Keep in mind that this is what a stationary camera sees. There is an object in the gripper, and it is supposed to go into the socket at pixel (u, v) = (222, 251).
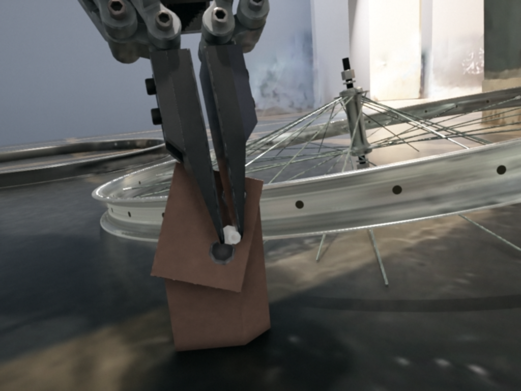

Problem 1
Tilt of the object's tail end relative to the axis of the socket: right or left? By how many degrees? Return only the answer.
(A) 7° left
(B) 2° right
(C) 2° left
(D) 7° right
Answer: D

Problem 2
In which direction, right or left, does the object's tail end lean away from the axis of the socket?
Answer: Right

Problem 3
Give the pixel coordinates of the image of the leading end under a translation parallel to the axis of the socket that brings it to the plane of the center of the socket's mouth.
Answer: (228, 231)

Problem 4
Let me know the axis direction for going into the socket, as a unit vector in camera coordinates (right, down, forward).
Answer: [-0.09, 0.04, 0.99]

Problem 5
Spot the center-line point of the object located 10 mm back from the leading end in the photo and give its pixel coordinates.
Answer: (233, 237)

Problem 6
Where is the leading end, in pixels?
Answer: (228, 234)

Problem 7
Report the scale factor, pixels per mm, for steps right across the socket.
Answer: 2.7

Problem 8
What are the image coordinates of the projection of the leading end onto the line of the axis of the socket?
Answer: (221, 258)

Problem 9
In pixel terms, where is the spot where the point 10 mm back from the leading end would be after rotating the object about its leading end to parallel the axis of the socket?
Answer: (229, 236)

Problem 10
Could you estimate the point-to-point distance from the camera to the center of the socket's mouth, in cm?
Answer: 14.9 cm

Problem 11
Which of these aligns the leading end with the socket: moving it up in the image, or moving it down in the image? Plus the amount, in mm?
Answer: 7.6 mm down

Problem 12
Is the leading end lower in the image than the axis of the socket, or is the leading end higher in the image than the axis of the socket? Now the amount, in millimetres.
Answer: 7.6 mm higher
